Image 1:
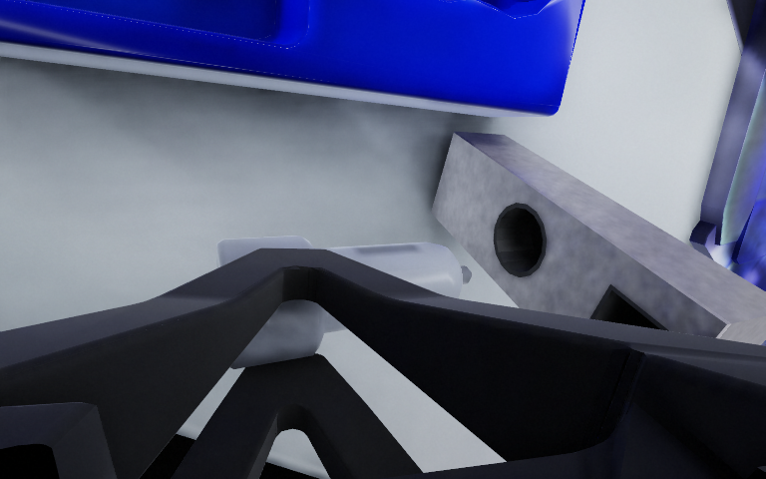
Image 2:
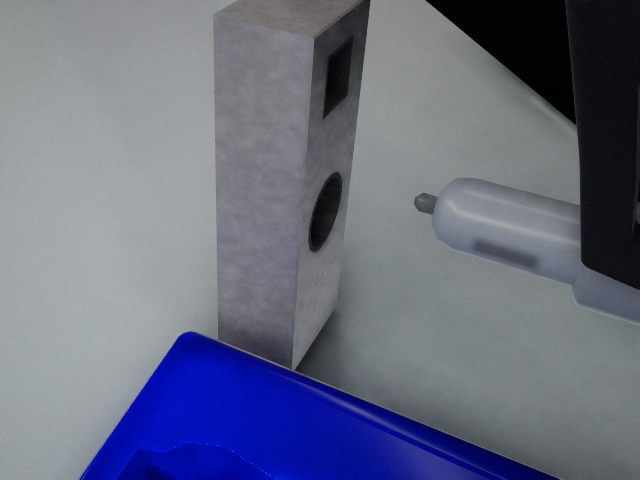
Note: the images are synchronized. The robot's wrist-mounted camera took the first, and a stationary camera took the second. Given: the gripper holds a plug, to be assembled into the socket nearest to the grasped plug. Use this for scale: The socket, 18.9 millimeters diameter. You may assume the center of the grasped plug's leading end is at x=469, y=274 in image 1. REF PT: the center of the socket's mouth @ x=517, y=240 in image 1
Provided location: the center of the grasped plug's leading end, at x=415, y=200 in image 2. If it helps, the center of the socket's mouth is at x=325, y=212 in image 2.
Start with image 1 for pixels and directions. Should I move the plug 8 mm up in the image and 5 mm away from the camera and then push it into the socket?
Yes. It's already straight, so go ahead.
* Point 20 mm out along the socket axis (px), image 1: x=461, y=243
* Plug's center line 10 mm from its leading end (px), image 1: x=437, y=277
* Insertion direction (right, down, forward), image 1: [0.91, -0.05, 0.42]
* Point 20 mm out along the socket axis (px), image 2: x=397, y=234
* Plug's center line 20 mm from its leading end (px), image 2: x=493, y=222
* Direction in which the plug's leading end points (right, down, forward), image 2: [-0.92, -0.29, 0.28]
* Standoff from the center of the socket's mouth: 22 mm
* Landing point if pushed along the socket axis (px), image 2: x=333, y=176
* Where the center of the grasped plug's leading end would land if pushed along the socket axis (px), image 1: x=533, y=267
